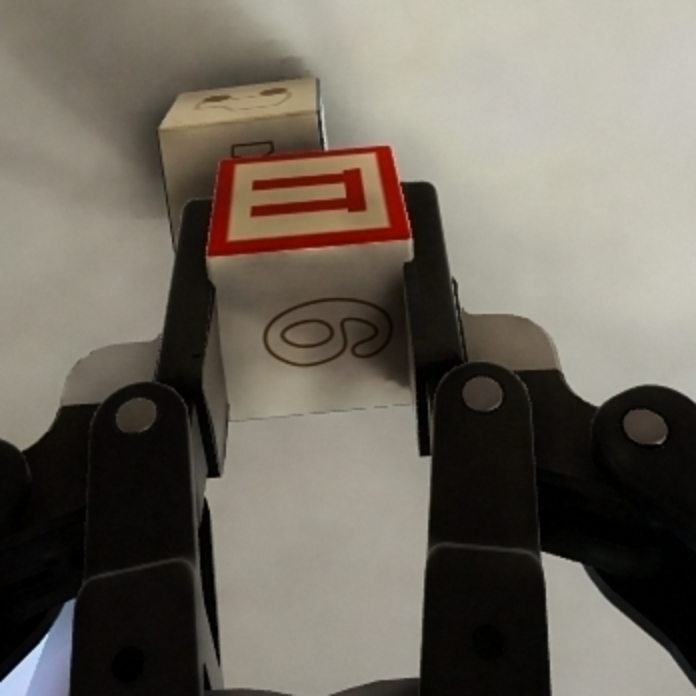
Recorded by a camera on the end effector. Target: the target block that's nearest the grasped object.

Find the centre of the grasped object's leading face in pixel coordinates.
(311, 226)

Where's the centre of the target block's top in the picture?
(248, 198)

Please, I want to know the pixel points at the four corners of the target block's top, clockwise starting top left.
(153, 128), (320, 108), (340, 267), (176, 287)

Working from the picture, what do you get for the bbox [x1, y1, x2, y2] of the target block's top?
[153, 108, 340, 287]

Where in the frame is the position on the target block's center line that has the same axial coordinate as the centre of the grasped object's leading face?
(245, 209)

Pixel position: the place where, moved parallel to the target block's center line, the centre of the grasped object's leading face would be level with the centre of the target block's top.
(311, 214)

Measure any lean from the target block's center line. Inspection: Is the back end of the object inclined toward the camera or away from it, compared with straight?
The back end is inclined 10.6° away from the camera.

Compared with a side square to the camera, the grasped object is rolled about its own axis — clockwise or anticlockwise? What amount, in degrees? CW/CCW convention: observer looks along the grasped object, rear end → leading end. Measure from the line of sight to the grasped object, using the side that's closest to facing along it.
1.8° anticlockwise

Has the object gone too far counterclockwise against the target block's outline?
No

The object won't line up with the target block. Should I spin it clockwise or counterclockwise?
Spin it 2.6° counterclockwise.

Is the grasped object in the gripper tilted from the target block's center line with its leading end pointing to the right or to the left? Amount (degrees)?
2.9° left

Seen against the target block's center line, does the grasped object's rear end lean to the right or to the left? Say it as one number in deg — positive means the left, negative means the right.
-2.9

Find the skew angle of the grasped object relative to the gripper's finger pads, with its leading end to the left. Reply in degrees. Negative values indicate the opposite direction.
2.1

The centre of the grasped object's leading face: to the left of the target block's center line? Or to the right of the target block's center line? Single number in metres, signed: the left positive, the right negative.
-0.0119

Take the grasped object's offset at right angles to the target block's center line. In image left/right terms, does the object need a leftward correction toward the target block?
Yes

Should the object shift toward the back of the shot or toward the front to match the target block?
Toward the front

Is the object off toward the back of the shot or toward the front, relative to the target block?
Toward the back
